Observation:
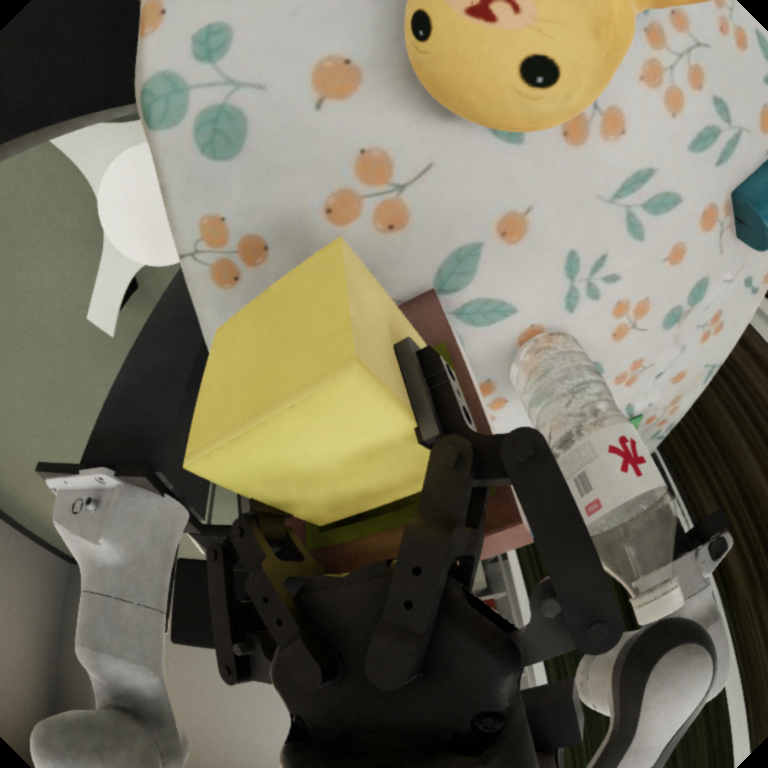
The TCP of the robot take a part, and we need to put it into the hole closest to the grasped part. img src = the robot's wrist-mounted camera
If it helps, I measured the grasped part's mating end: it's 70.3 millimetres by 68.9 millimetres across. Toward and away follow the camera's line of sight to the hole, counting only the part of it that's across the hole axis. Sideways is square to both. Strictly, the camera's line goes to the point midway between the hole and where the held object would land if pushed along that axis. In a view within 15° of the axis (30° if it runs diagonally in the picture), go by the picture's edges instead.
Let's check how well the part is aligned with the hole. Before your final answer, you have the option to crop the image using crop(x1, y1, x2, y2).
crop(280, 230, 710, 660)
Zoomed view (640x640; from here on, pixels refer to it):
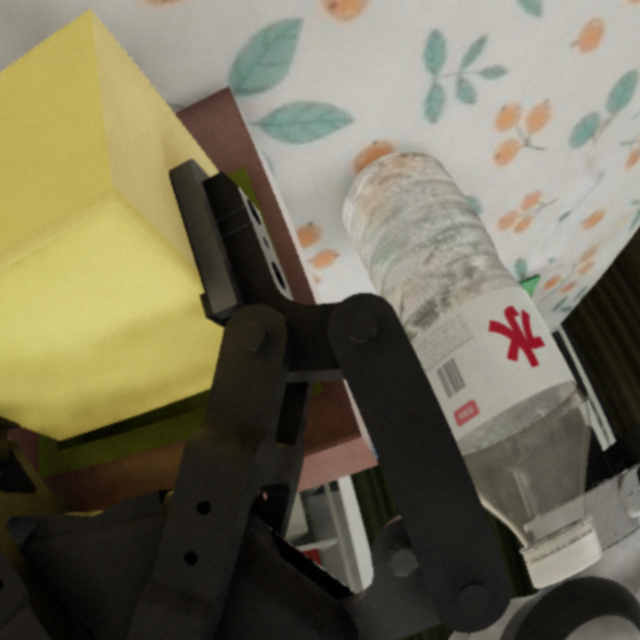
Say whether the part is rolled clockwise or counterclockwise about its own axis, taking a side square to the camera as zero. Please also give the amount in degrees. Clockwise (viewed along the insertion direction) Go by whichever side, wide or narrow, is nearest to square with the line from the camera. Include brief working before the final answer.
Across its leading end, its midline runs from (55, 343) to (246, 255)
Square to the camera, that would run from (74, 393) to (211, 213)
So it's rolled about 36° clockwise
So: Clockwise, 36°
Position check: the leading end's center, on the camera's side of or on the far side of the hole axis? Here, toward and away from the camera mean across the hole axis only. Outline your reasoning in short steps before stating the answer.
Leading end at (143, 303), hole at (148, 315)
Gap along the axis ≈ 10.7 mm
Pushed straight in, it lands at (159, 319)
Its miss has a component of 10.8 px towards the camera
Scale that way ≈ 2.36 px/mm
Offset = 10.8 / 2.36 = 4.6 mm
So: Camera's side
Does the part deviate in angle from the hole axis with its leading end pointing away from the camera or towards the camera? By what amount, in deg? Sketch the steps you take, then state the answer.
If it were straight, the part would be seen about 42° from end-on
It's seen about 43° from end-on
Its rear end leans 43 - 42 = 1° away from the camera, so its leading end points towards the camera
So: Towards, 1°
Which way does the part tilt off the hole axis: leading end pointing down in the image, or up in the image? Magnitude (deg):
Up, 4°
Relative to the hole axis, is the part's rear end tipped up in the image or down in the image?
Down
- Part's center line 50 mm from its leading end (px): (32, 218)
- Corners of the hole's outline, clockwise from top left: (54, 271), (230, 189), (287, 377), (57, 451)
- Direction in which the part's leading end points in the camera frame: [0.53, 0.51, 0.68]
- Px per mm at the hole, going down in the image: 3.1
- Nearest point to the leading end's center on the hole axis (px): (132, 300)
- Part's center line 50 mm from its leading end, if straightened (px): (43, 206)
